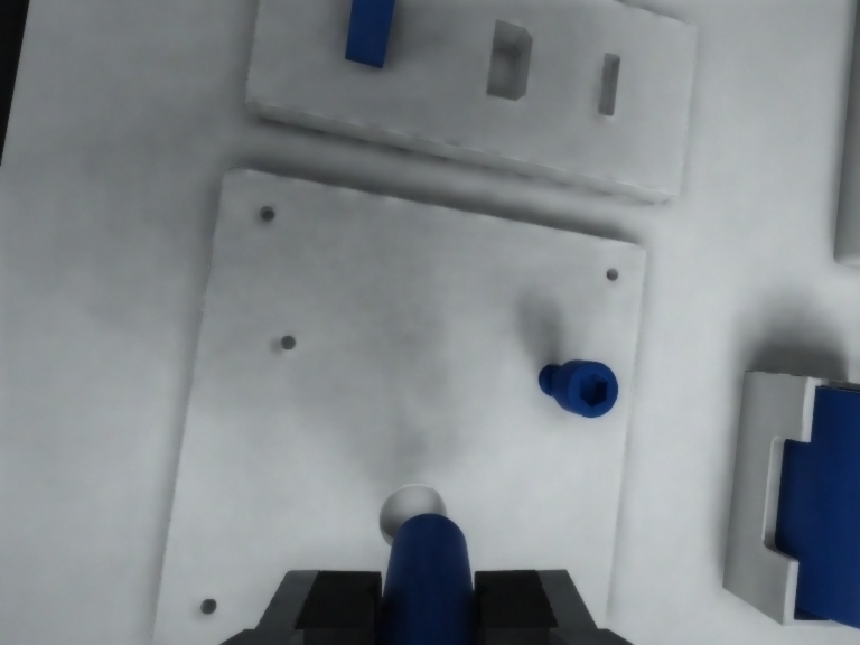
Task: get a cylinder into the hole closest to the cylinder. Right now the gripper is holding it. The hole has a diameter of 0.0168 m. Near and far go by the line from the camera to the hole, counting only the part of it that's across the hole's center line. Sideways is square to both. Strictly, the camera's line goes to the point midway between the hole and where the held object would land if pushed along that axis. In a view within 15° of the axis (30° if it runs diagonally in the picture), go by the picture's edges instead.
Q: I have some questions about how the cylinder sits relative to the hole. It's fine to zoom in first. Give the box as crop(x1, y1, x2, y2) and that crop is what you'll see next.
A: crop(330, 420, 550, 640)
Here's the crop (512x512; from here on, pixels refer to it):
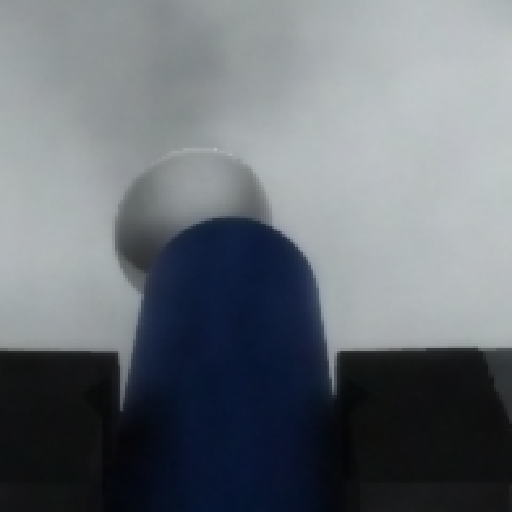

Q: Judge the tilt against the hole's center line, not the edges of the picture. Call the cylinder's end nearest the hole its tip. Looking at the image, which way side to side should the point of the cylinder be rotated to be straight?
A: Left

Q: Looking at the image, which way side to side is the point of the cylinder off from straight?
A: Right

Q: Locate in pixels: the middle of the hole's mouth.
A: x=194, y=228

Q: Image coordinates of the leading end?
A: x=231, y=301

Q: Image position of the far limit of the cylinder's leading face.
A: x=268, y=380

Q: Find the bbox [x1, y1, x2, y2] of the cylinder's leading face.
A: [143, 214, 319, 388]

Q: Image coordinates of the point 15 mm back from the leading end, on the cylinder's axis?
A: x=229, y=392

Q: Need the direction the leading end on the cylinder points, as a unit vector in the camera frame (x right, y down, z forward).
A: [0.01, -0.01, 1.00]

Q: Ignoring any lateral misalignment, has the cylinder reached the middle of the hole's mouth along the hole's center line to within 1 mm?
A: no

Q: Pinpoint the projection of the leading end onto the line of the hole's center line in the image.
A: x=230, y=301

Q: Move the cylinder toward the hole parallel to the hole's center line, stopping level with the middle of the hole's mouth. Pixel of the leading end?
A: x=194, y=229
